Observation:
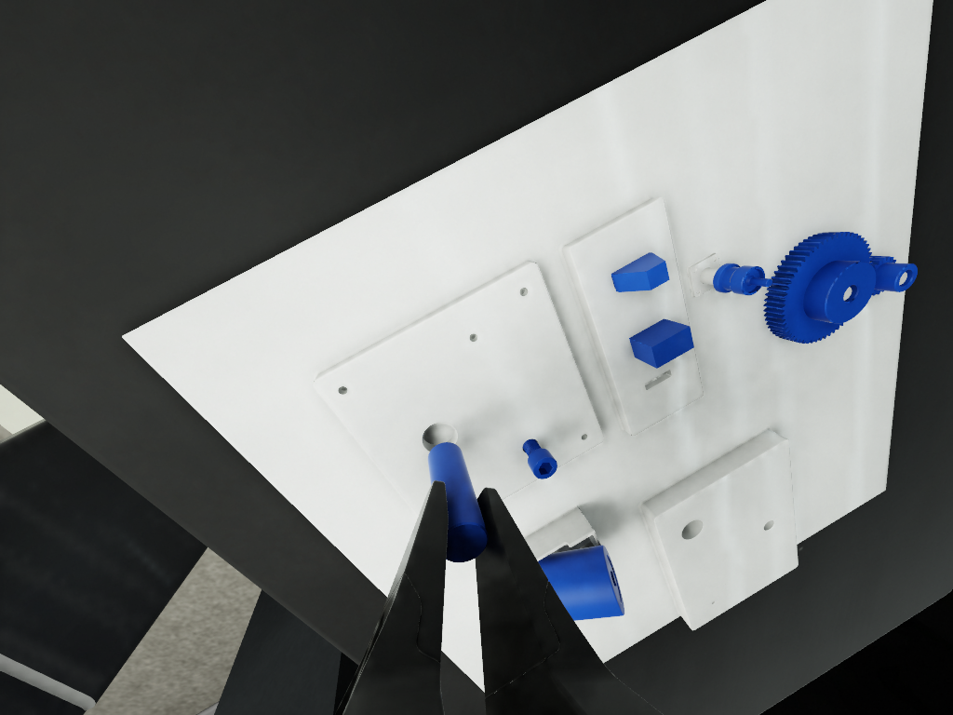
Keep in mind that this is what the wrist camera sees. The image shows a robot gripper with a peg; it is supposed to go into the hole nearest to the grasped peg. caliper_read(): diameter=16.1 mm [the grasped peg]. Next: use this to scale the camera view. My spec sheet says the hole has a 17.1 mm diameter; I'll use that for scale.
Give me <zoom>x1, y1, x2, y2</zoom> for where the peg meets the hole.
<zoom>360, 390, 540, 570</zoom>
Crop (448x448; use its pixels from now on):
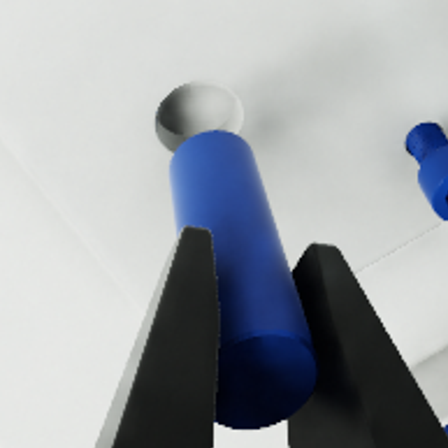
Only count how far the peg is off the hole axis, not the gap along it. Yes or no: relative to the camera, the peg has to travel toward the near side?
Yes
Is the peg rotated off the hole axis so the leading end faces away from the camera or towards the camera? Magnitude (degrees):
away, 2.9°
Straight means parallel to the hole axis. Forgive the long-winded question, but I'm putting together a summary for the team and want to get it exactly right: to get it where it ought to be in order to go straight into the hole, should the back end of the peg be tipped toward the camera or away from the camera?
Away
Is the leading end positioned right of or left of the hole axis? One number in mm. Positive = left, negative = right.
-0.3
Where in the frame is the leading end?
(212, 167)
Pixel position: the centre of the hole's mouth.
(199, 120)
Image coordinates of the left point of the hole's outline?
(156, 131)
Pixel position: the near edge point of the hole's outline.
(190, 82)
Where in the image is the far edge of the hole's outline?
(207, 156)
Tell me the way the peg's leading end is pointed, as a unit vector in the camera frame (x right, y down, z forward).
[-0.21, -0.28, 0.94]
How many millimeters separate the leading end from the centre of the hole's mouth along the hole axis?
12.3 mm
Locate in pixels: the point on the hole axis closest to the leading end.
(208, 157)
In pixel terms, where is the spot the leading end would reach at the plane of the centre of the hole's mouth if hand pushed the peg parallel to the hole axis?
(203, 130)
